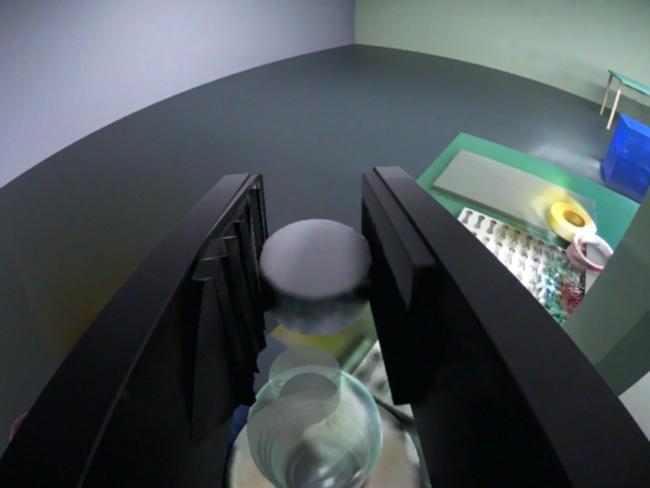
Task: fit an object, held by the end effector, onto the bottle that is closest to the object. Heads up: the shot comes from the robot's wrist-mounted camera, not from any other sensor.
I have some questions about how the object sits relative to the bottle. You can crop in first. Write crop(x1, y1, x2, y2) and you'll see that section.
crop(170, 180, 430, 440)
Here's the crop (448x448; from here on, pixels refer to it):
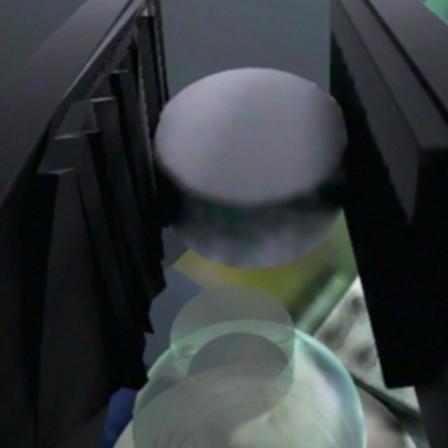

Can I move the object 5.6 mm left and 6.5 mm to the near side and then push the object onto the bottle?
Yes. It's already straight, so go ahead.
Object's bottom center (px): (253,197)
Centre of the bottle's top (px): (232,336)
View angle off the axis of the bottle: 26°
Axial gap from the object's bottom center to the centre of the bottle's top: 30.1 mm
